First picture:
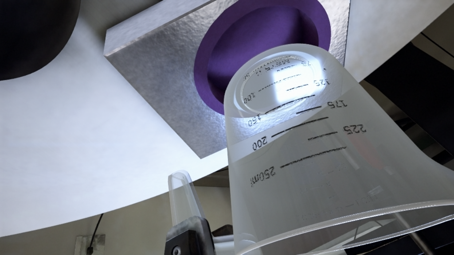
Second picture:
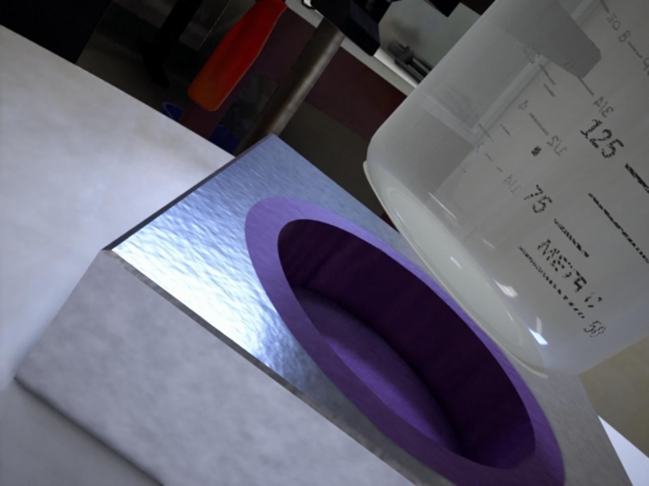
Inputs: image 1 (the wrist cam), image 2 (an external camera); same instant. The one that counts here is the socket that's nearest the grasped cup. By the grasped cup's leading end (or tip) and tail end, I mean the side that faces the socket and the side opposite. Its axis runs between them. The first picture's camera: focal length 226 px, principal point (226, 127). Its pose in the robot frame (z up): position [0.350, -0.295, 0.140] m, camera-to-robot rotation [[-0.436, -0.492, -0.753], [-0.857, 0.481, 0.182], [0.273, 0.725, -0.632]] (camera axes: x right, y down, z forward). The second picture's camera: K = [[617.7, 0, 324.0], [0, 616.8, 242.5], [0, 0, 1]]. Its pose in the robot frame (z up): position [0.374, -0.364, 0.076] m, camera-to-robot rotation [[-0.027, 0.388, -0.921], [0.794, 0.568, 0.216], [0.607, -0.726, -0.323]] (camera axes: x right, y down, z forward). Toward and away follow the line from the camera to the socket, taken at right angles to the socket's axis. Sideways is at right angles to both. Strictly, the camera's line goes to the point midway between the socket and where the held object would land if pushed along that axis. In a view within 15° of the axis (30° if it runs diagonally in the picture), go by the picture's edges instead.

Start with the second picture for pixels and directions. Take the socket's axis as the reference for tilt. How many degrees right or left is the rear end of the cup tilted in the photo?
7° right.
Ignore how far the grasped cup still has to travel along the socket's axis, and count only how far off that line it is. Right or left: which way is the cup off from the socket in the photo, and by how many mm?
Left, 2.9 mm
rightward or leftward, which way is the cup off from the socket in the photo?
leftward
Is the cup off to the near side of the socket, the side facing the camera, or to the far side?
far
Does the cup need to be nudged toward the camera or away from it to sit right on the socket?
Toward it
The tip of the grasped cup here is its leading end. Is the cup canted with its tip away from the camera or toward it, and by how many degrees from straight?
Tip toward the camera, 4°
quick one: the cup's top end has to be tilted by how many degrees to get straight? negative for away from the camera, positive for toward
+4°
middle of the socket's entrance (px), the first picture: (263, 67)
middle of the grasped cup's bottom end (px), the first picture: (277, 87)
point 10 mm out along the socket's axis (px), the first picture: (269, 76)
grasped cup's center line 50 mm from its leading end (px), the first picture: (306, 160)
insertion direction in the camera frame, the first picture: [-0.27, -0.73, 0.63]
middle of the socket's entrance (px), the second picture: (410, 328)
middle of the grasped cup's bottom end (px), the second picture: (451, 266)
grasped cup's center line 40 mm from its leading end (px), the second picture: (599, 146)
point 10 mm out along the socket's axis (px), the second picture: (439, 298)
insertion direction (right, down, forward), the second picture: [-0.61, 0.73, 0.32]
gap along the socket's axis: 16.1 mm
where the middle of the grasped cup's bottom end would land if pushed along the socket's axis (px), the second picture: (405, 315)
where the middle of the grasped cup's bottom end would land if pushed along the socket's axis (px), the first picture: (267, 72)
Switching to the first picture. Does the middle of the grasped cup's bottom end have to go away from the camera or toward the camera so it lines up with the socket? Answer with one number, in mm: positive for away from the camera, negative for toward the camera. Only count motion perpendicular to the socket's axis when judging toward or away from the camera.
-5.6
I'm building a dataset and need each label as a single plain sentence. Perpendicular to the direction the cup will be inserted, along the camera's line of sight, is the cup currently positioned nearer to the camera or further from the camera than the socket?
It is positioned further from the camera.
